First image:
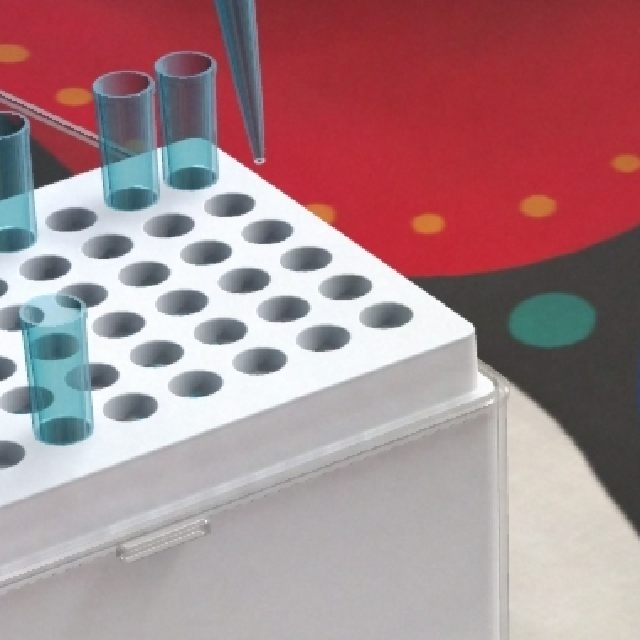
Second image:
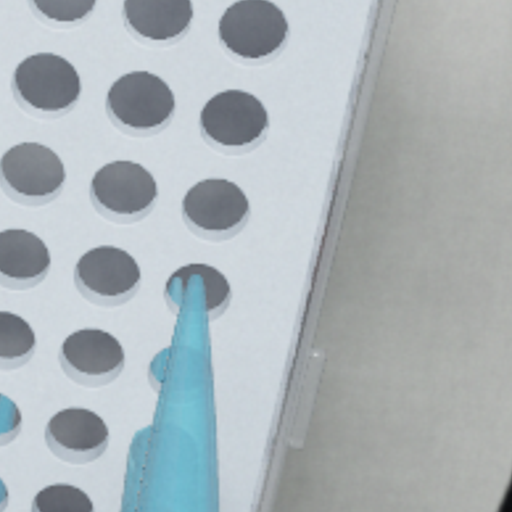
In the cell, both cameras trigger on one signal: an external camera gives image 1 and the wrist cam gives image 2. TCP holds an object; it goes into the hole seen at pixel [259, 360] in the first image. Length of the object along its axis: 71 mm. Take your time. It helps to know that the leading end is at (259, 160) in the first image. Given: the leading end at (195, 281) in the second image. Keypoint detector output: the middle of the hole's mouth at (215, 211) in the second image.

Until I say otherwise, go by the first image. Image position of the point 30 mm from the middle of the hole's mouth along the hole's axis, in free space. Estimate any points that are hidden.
(246, 170)

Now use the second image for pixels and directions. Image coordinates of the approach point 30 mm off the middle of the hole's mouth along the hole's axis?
(210, 319)

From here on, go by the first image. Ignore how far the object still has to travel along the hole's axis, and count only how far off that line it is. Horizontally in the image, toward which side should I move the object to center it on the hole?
The left.

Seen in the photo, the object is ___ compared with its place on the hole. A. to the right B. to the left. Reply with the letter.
A

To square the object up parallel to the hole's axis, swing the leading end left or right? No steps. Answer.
Left

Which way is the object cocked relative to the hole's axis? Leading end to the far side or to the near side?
Far side

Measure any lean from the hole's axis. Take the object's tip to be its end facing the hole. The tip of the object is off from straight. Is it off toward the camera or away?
away

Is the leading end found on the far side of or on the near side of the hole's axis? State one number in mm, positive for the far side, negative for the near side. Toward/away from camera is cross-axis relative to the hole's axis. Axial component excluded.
3.6

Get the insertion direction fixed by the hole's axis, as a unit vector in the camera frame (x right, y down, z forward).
[0.06, 0.86, 0.50]

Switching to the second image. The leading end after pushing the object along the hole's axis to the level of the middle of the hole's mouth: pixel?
(202, 180)

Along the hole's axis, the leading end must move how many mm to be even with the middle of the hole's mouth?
29.4 mm

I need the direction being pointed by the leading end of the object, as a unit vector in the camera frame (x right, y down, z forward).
[0.05, -0.47, 0.88]

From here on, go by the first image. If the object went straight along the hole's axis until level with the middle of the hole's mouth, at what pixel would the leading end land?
(271, 347)

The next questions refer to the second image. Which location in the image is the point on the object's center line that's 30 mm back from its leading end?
(182, 454)

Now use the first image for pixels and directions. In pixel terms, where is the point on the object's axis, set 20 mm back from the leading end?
(239, 34)
